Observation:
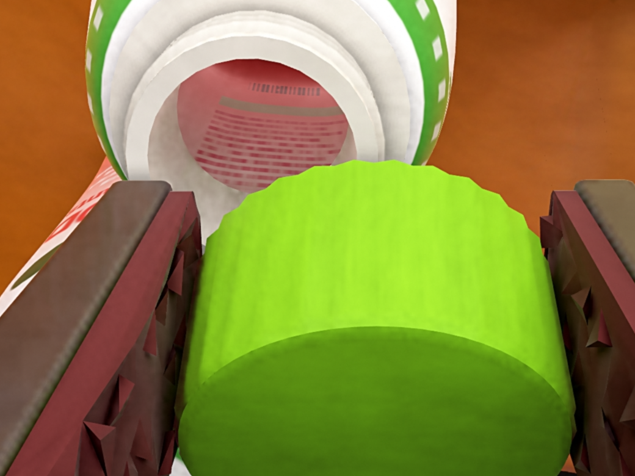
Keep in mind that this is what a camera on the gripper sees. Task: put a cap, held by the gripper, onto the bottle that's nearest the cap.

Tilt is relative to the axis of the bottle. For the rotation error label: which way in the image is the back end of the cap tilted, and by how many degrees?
Left, 2°
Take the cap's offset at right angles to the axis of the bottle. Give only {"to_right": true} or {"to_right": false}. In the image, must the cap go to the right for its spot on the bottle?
{"to_right": false}
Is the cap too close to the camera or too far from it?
Too far
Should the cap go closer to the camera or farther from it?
Closer
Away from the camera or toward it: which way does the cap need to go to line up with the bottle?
toward
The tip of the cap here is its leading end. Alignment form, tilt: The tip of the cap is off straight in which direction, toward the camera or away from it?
The tip is off straight by 20° toward the camera.
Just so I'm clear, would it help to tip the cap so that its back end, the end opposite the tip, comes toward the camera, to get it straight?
Yes
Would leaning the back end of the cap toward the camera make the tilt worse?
No
